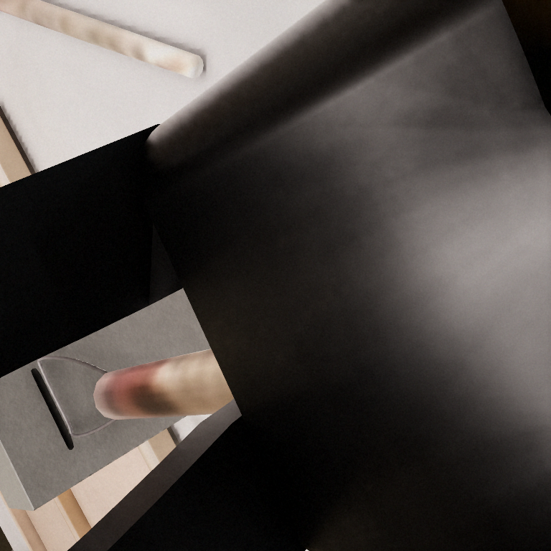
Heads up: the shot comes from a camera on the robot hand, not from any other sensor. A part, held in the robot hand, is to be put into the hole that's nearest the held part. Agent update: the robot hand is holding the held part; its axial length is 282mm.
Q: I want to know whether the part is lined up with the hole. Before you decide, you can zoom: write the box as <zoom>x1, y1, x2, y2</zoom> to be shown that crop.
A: <zoom>0, 280, 260, 540</zoom>
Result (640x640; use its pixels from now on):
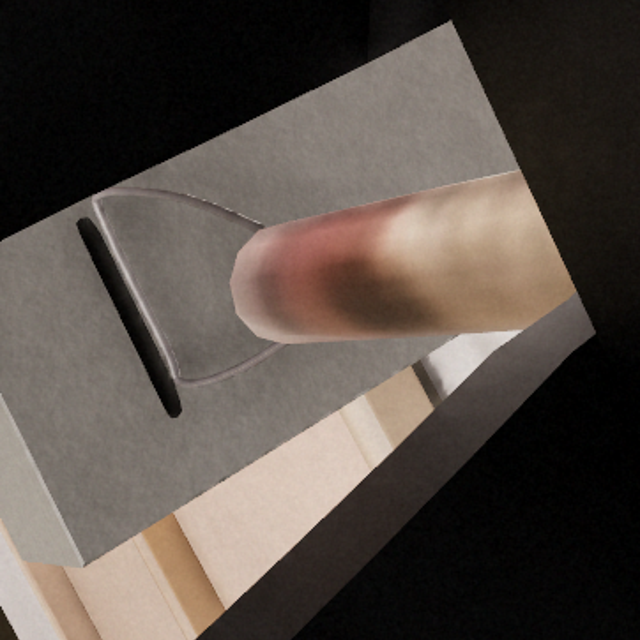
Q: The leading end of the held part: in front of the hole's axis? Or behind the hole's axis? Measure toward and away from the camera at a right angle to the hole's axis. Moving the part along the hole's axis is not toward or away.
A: behind
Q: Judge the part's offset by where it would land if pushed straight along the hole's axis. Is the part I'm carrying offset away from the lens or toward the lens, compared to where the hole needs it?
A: It's offset away from the lens.
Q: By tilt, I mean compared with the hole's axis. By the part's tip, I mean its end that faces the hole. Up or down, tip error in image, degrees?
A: Up 5.9°
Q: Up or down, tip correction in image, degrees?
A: Down 5.9°
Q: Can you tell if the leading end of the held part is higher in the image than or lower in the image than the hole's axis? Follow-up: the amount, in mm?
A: 4 mm higher
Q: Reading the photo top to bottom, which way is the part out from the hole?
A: Toward the top
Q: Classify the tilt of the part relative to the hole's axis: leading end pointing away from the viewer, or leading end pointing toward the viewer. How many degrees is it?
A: 5.6° toward
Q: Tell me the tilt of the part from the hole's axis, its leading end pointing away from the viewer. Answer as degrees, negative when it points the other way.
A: -5.6
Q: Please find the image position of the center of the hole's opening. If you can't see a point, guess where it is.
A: (130, 316)
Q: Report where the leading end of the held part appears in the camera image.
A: (135, 292)
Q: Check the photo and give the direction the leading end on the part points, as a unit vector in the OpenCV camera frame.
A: [-0.66, 0.21, 0.72]
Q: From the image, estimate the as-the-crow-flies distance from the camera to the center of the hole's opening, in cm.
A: 26.7 cm
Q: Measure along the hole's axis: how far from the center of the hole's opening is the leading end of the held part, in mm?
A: 3 mm
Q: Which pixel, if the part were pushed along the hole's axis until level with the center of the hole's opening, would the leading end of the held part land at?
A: (130, 293)
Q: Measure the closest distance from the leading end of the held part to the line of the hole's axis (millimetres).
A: 4
